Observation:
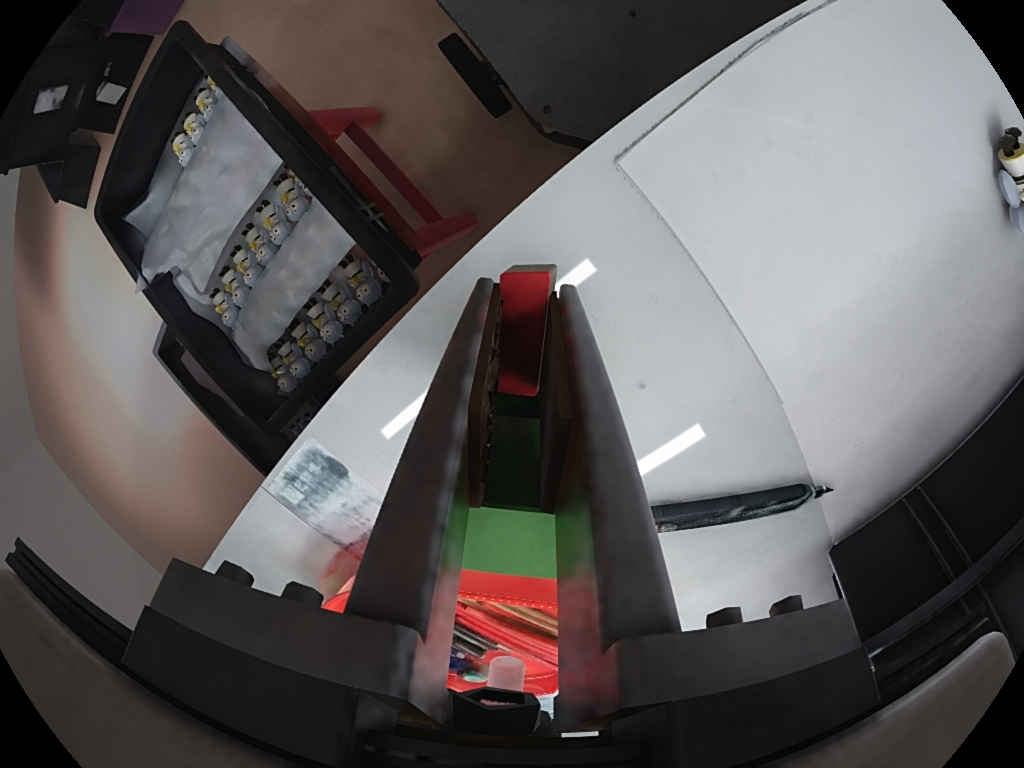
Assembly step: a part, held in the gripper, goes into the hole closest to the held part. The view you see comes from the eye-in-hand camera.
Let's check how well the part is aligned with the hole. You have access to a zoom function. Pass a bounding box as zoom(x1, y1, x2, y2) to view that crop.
zoom(440, 260, 650, 470)
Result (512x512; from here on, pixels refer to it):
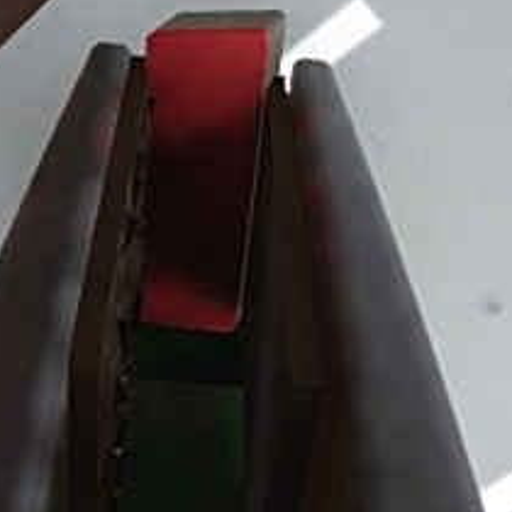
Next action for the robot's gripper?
Turn the part 12° counterclockwise, as seen from its tail end. Then slide it straight in.
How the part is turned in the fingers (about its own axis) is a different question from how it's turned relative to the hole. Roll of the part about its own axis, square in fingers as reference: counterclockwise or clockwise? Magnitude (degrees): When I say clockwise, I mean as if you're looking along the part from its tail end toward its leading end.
15° clockwise
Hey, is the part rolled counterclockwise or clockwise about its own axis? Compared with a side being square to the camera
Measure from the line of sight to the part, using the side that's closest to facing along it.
Clockwise
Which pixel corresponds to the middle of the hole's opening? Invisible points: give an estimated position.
(193, 349)
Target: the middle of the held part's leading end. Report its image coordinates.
(195, 310)
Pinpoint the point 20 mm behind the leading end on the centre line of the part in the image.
(206, 145)
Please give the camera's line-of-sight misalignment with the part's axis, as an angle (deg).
58
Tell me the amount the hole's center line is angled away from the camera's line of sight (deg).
57
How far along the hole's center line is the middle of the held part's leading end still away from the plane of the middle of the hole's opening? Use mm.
5.1 mm
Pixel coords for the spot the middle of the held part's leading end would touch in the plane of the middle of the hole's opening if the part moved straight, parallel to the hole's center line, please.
(192, 348)
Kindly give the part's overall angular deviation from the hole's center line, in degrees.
0
